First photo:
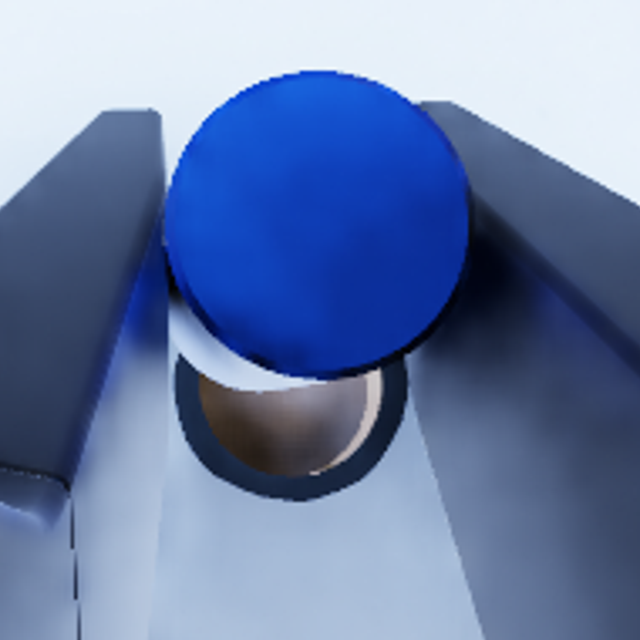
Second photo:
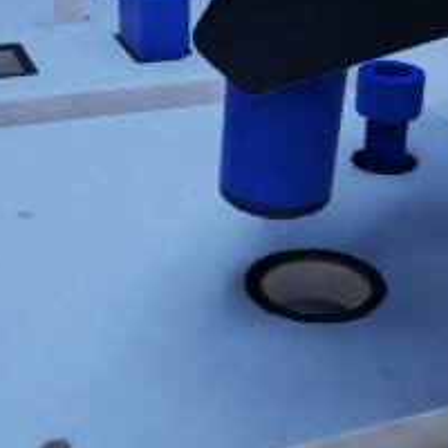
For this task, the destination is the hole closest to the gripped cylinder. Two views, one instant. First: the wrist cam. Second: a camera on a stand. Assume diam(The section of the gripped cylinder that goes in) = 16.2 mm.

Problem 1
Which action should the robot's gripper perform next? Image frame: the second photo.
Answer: Tilt the gripped cylinder's tail end 3° left and 4° to the far side, pivoting on its leading end. Shift the gripped cylinder 6.9 mm right and 4.0 mm to the far side. Then guide it straight in.
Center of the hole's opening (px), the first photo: (291, 384)
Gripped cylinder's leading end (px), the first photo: (259, 292)
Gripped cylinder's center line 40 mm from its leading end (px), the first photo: (302, 240)
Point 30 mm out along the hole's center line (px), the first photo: (347, 351)
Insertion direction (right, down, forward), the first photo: [-0.10, 0.27, 0.96]
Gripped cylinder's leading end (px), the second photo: (274, 191)
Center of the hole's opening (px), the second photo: (316, 283)
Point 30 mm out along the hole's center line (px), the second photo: (327, 101)
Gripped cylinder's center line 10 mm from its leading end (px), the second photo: (280, 129)
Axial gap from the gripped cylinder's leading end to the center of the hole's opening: 17.4 mm
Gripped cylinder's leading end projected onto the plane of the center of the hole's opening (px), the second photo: (270, 295)
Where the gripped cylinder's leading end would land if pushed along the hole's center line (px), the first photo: (237, 318)

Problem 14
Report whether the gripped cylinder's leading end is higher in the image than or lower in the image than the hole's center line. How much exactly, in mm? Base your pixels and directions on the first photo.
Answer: Higher, 6.1 mm

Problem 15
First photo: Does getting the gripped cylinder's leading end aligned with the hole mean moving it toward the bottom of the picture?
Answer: Yes
